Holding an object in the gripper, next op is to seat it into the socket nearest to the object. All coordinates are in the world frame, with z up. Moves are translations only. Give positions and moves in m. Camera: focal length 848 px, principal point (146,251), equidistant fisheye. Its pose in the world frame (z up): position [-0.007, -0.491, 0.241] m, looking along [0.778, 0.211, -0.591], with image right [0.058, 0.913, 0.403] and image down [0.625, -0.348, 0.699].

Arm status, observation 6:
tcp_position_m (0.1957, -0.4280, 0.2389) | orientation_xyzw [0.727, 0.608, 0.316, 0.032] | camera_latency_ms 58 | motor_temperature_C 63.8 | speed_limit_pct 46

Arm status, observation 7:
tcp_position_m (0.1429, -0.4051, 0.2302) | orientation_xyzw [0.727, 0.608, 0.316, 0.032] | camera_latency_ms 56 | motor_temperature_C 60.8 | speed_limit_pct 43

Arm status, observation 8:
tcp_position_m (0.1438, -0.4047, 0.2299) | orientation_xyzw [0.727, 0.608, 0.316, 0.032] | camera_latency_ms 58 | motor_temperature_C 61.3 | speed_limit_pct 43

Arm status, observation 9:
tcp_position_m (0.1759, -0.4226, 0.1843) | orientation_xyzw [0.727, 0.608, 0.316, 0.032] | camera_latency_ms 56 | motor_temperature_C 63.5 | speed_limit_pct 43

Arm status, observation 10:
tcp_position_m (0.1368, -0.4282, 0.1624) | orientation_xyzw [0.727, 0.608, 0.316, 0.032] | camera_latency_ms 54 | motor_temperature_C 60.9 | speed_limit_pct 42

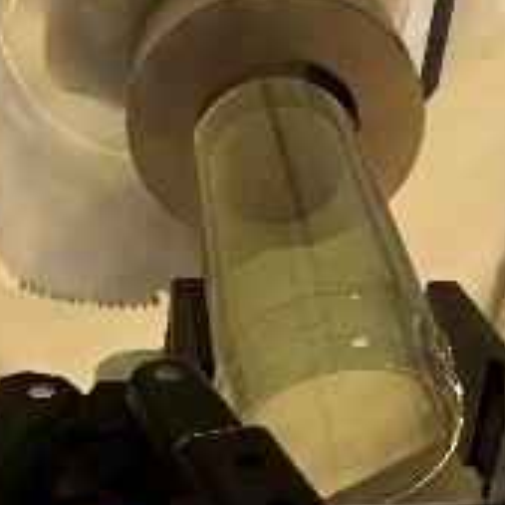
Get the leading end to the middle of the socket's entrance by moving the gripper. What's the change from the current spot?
(0.0022, 0.0061, -0.0081)
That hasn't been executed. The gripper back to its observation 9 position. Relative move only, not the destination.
(0.0391, 0.0056, 0.0219)
